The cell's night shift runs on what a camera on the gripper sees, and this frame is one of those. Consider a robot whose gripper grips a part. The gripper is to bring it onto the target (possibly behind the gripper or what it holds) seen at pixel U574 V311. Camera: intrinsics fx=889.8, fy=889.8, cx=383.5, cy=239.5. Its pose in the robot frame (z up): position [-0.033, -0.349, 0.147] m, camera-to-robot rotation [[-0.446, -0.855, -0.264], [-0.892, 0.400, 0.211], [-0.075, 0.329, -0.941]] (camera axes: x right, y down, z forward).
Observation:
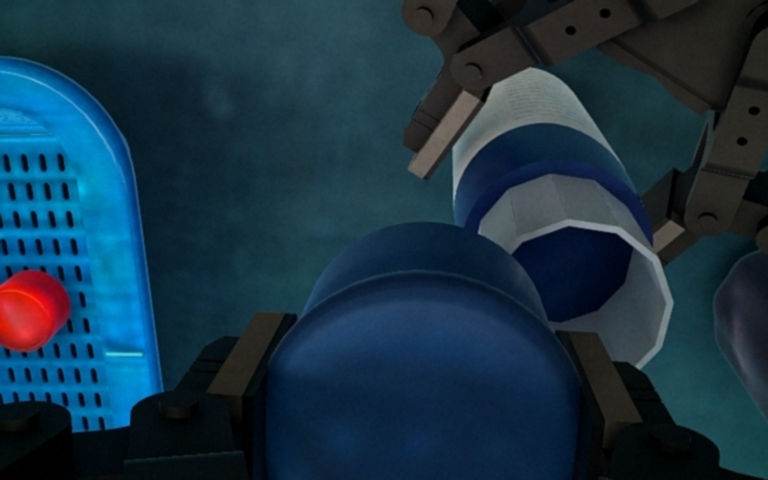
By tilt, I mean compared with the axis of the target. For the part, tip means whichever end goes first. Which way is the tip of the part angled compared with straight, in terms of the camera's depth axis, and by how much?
Away from the camera, 2°

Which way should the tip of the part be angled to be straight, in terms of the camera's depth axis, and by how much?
Toward the camera, 2°
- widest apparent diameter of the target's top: 197 px
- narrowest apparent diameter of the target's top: 174 px
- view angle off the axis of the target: 25 deg

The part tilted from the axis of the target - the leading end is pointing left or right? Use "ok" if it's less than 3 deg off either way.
ok
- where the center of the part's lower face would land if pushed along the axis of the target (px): [427, 298]
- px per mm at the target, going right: 5.0
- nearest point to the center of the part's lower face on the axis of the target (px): [586, 353]

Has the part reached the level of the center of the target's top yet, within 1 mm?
no
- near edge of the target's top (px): [565, 219]

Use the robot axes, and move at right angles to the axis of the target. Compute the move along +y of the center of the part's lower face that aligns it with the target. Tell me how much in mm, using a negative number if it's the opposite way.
-25.9
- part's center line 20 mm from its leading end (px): [422, 387]
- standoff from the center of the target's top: 18.9 mm

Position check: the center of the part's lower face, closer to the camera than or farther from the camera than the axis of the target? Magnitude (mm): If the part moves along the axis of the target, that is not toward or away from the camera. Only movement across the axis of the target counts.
6.4 mm closer

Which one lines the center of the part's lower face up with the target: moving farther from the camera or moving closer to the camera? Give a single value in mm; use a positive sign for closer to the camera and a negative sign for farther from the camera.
-6.4
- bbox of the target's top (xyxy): [476, 219, 673, 397]

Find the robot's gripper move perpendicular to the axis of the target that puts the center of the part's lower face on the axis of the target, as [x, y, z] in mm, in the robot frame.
[-15.1, -25.9, 0.0]
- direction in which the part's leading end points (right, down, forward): [0.06, -0.30, 0.95]

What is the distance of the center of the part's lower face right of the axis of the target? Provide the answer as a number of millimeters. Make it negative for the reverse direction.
-29.3

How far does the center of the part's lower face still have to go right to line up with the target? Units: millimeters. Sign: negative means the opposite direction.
29.3
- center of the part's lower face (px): [424, 338]
